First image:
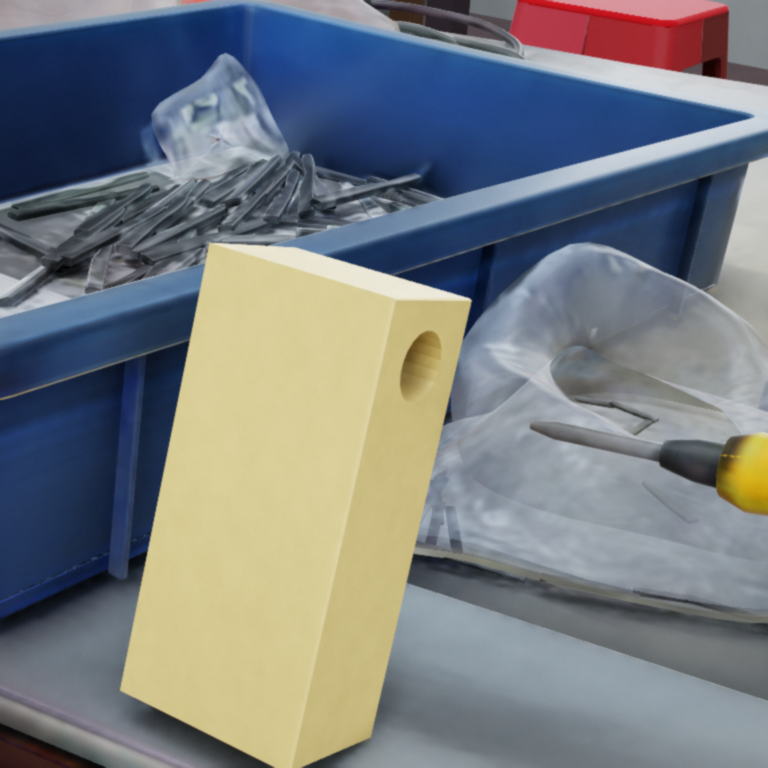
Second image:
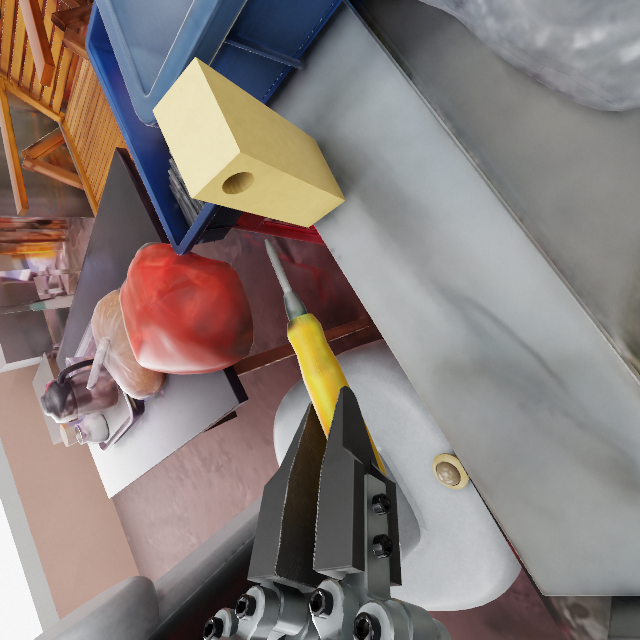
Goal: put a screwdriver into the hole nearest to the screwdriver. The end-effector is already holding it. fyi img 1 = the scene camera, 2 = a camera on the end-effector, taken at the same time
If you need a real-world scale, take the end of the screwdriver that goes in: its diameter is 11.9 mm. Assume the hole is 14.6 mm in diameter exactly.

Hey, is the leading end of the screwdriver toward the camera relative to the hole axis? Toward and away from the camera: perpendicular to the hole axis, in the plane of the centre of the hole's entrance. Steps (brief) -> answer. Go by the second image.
The second image: leading end at (266, 239), hole at (238, 183)
The first image: leading end at (531, 425), hole at (421, 367)
Let g be the gap along the axis, d the offset away from the second image's camera, and s the offset to the right in the second image
s ≈ 0.6 mm
In the second image it looks 24.6 mm out along the axis: 0.86 g + 0.52 d = 24.6
In the first image it looks 4.0 mm across the axis (down is positive): 0.94 d + 0.34 s = 4.0
Solving: g = 26.2 mm, d = 4.0 mm
Final answer: No
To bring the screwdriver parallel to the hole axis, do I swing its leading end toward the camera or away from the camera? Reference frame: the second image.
Toward
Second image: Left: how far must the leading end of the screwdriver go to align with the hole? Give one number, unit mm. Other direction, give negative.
0.6
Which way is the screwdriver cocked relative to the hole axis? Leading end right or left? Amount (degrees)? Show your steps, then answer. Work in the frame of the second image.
Leading end at (266, 239)
50 mm back along its center line: (311, 346)
If it were straight, that would be at (316, 346)
The difference has a component of 5.0 px left
At about 2.5 px/mm, that's 5.0 / 2.5 = 2.0 mm
Its tail end leans asin(2.0 / 50) = 2° that way, so its leading end points right
Final answer: 2° right
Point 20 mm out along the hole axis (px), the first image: (510, 395)
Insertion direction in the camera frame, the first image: [-0.83, -0.28, 0.49]
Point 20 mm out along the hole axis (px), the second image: (257, 224)
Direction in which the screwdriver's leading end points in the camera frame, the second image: [-0.38, -0.89, 0.23]
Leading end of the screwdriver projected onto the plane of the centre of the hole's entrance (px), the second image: (242, 187)
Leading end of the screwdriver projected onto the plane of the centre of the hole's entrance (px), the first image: (412, 386)
